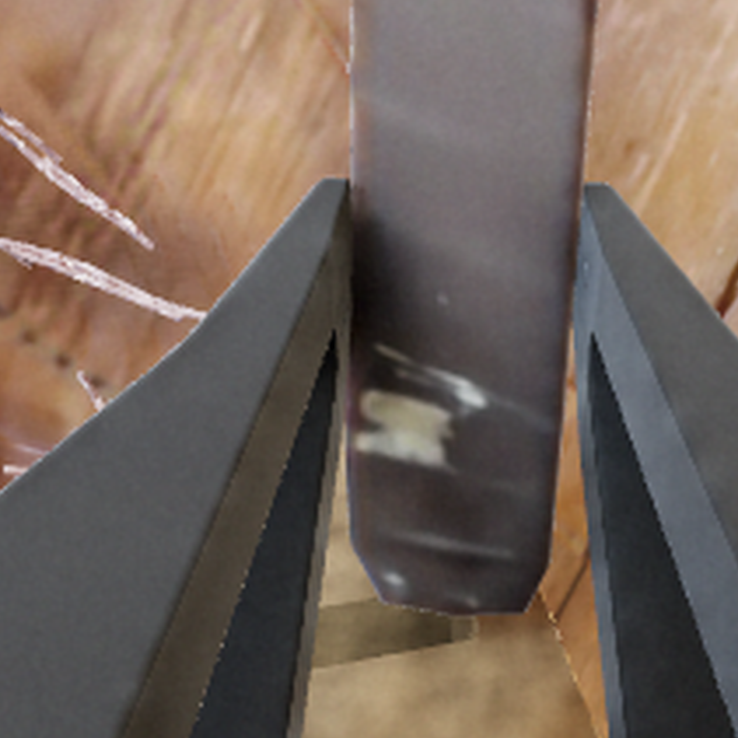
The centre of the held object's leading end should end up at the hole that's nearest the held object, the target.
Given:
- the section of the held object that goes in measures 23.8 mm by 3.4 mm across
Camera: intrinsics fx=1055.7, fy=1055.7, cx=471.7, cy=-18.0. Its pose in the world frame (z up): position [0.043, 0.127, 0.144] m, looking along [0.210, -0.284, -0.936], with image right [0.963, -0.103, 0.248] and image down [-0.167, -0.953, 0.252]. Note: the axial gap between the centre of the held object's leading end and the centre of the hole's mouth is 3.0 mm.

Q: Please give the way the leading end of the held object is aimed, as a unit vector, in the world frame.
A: [-0.15, -0.99, 0.00]
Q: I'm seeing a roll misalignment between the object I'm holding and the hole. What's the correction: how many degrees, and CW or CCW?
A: 24° CCW
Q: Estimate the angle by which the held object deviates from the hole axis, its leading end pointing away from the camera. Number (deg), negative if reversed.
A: 0
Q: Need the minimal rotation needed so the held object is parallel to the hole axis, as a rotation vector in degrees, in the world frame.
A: [0, 0, 0]
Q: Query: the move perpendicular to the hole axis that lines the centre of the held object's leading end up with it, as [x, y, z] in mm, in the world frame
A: [-9.7, 1.5, -1.9]
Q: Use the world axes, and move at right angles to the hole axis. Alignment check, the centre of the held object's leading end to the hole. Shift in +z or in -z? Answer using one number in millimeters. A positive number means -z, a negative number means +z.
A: 1.9
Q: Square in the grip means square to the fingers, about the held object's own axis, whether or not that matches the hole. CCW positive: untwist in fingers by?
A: +10°
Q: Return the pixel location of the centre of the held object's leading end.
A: (442, 607)
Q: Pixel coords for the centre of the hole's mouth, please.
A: (353, 630)
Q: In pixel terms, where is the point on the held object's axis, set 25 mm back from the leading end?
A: (449, 417)
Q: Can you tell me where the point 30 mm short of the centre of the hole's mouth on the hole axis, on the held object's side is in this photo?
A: (357, 401)
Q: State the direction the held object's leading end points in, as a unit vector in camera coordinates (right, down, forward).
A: [-0.04, 0.97, 0.25]
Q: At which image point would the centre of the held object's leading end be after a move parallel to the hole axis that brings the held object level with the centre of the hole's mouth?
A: (441, 628)
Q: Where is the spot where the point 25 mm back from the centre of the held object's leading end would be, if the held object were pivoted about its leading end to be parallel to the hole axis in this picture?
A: (449, 417)
